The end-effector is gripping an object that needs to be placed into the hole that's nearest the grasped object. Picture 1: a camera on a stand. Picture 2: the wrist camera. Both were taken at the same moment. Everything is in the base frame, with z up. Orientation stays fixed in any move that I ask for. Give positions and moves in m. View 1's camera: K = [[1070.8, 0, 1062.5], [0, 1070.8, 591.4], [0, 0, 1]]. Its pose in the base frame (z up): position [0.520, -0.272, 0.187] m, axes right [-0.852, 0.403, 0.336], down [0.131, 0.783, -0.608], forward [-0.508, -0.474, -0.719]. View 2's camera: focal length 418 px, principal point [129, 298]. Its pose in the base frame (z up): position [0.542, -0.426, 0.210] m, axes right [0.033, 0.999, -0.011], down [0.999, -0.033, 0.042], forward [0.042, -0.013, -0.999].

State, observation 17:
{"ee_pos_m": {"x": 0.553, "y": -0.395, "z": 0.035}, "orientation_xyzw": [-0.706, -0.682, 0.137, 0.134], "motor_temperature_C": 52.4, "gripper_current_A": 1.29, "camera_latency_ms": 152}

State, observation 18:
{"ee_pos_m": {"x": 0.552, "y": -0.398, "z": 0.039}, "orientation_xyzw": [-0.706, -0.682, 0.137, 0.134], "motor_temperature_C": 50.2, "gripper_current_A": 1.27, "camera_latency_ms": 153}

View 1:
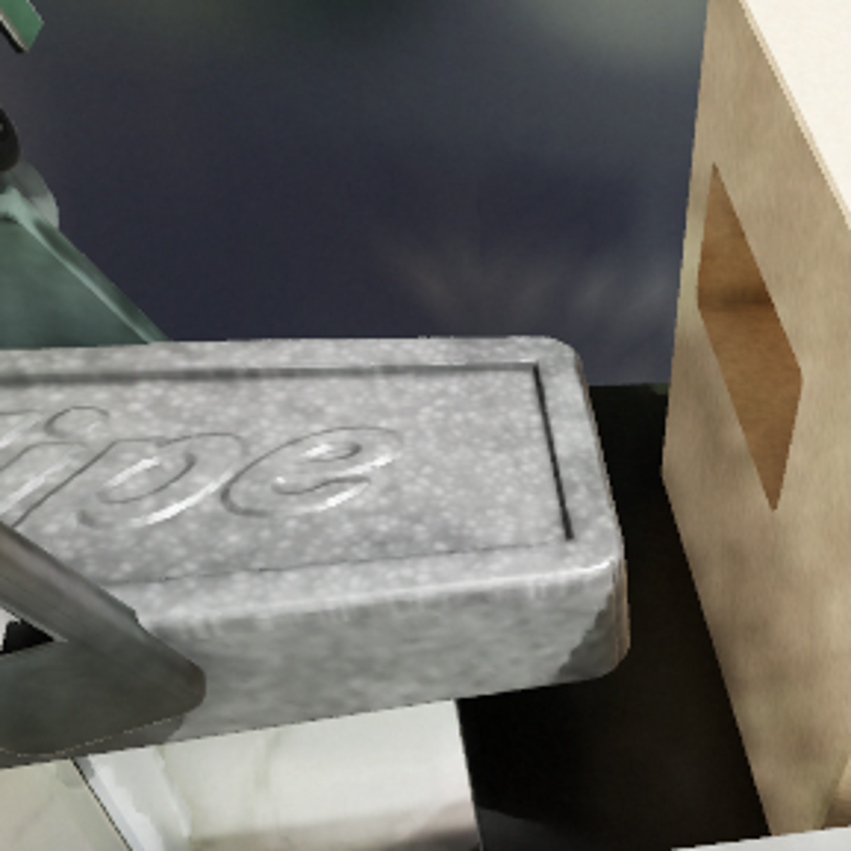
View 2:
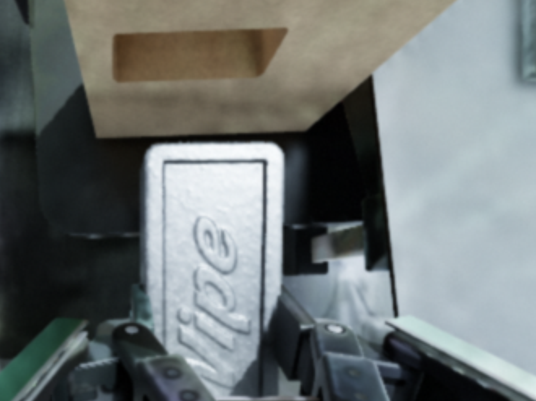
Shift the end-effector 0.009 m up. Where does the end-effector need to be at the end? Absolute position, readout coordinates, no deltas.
{"x": 0.552, "y": -0.398, "z": 0.048}

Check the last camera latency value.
153 ms

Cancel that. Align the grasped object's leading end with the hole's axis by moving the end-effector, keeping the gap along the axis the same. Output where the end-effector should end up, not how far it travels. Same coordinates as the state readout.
{"x": 0.552, "y": -0.407, "z": 0.066}

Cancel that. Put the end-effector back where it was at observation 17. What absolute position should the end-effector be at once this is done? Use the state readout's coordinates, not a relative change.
{"x": 0.553, "y": -0.395, "z": 0.035}
